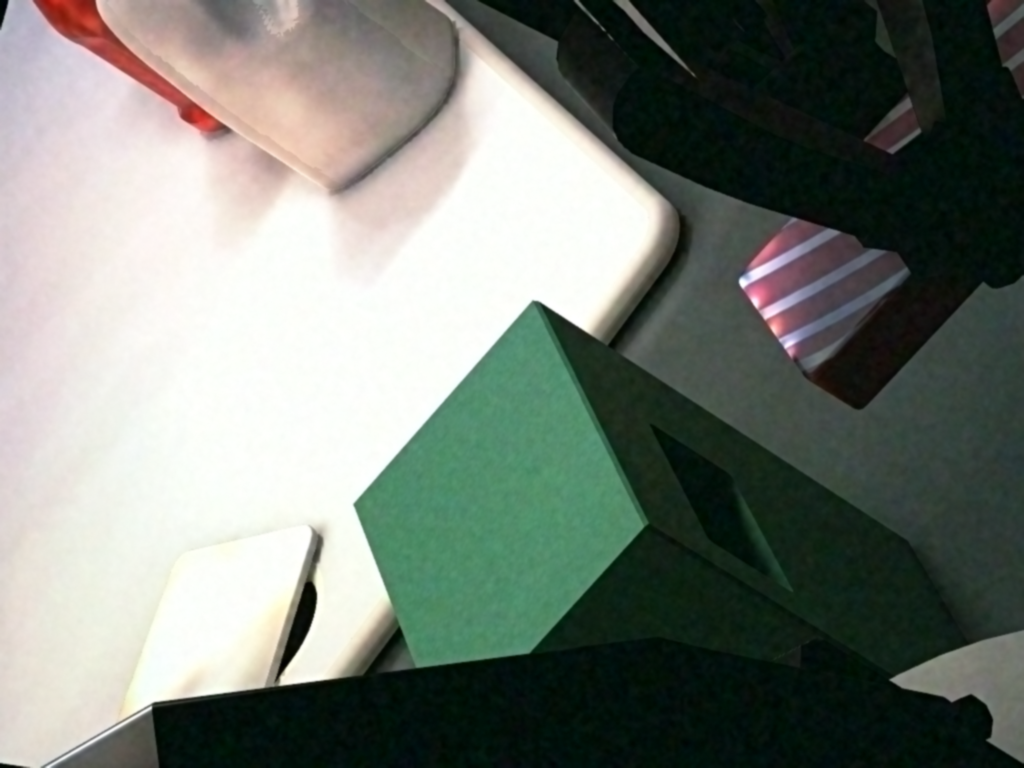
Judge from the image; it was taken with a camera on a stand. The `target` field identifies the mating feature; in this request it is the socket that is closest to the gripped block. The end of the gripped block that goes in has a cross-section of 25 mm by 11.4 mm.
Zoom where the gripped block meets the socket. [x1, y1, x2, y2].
[410, 210, 940, 740]
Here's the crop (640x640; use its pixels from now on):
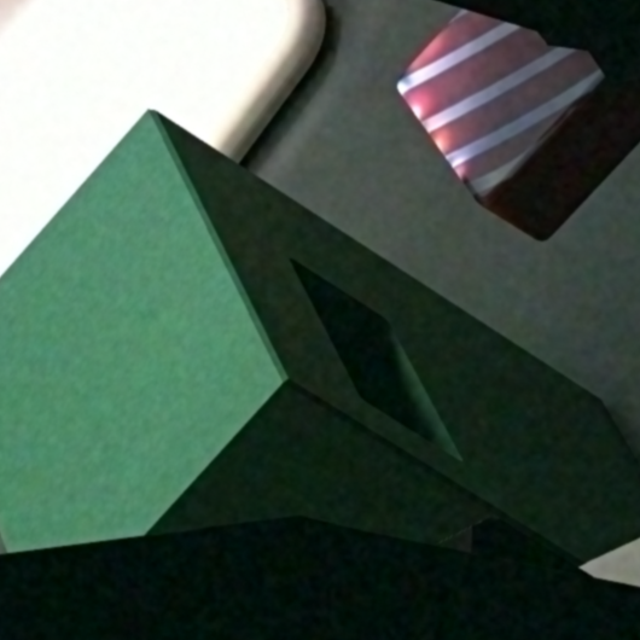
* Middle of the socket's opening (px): (374, 357)
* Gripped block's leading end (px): (466, 164)
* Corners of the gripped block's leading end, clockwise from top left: (390, 82), (454, 122), (543, 248), (479, 208)
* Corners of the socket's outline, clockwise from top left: (287, 255), (387, 319), (464, 463), (361, 398)
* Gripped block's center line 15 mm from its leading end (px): (555, 68)
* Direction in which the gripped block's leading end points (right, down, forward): [-0.65, 0.72, 0.25]
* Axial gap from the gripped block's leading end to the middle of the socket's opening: 21.7 mm
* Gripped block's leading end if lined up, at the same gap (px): (502, 218)
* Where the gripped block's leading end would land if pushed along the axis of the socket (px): (341, 302)
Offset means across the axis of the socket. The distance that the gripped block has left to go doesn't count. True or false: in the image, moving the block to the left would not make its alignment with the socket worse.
False
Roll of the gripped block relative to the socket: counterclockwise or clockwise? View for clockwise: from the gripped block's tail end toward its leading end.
Counterclockwise
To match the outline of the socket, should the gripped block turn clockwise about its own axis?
Yes
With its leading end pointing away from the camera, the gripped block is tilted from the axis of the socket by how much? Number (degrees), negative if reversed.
-1
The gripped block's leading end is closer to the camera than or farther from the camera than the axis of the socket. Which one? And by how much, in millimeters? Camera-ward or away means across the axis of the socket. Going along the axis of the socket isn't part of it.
Farther, 8.4 mm
